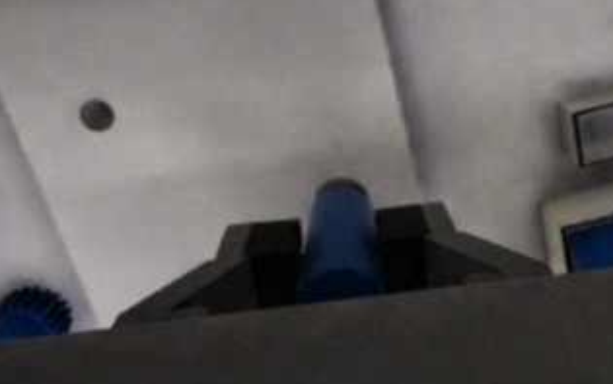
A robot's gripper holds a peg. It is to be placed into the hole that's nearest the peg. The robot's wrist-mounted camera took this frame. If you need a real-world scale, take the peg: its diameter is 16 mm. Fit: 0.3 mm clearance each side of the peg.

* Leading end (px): (342, 217)
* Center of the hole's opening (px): (341, 204)
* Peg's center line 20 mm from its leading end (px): (341, 248)
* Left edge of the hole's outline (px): (312, 205)
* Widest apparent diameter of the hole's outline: 57 px
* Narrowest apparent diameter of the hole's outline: 51 px
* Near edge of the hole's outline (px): (340, 178)
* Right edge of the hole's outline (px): (369, 203)
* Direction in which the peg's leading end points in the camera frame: [-0.07, -0.17, 0.98]
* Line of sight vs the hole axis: 24.2°
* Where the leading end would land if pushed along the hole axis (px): (340, 173)
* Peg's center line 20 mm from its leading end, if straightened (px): (343, 257)
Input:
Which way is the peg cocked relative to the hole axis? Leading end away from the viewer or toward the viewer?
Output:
Away
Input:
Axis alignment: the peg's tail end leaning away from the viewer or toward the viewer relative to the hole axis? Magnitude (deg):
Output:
6.2° toward
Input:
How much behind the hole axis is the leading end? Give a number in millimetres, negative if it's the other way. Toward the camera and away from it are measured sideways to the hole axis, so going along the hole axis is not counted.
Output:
-10.0
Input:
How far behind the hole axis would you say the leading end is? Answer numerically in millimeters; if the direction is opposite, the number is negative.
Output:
-10.0
